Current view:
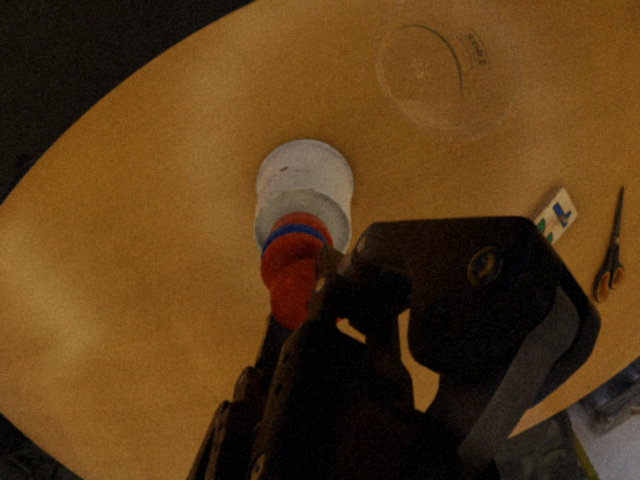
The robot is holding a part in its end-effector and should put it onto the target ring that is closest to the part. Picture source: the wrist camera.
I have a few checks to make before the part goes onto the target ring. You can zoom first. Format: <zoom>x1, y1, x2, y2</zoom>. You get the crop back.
<zoom>230, 190, 410, 370</zoom>
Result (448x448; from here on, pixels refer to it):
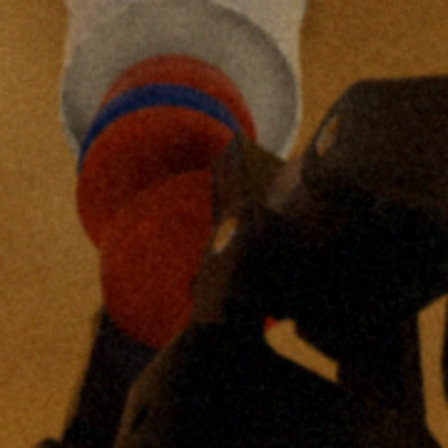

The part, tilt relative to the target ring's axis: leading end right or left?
Left

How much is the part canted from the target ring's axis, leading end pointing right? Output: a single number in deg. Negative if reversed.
-12

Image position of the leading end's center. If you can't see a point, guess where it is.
(198, 252)

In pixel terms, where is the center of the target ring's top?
(166, 207)

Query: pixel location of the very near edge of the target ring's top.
(169, 124)

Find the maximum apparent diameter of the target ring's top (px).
183

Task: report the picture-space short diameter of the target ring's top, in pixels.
153

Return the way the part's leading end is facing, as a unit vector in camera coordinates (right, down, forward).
[-0.23, -0.48, 0.85]

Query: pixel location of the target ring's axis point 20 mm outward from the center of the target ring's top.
(162, 265)

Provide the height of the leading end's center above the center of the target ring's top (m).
0.0154

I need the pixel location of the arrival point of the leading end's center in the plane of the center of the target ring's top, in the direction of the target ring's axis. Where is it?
(198, 208)
